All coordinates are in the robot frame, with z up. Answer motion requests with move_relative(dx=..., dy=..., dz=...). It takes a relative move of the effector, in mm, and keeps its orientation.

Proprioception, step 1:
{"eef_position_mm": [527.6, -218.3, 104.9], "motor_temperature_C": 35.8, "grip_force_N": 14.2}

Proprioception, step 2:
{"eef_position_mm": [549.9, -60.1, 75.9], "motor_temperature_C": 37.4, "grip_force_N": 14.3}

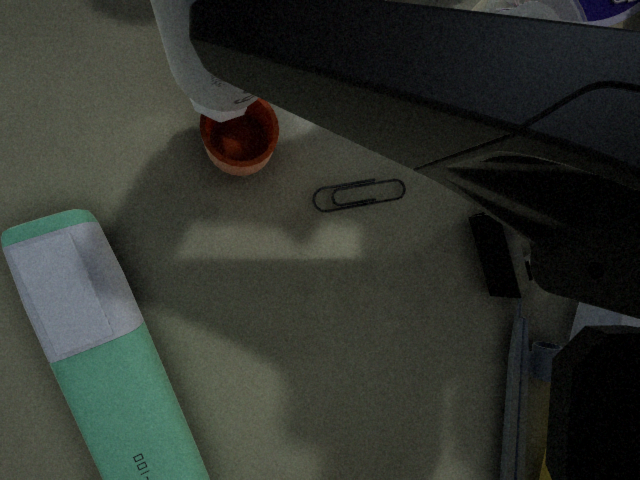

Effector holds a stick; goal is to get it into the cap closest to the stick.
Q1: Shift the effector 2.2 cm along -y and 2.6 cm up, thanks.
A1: move_relative(dx=0.0, dy=-22.0, dz=26.0)

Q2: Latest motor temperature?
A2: 37.4 C

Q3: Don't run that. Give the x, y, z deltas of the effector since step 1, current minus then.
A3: [22.3, 158.2, -29.0]

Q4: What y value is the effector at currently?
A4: -60.1 mm
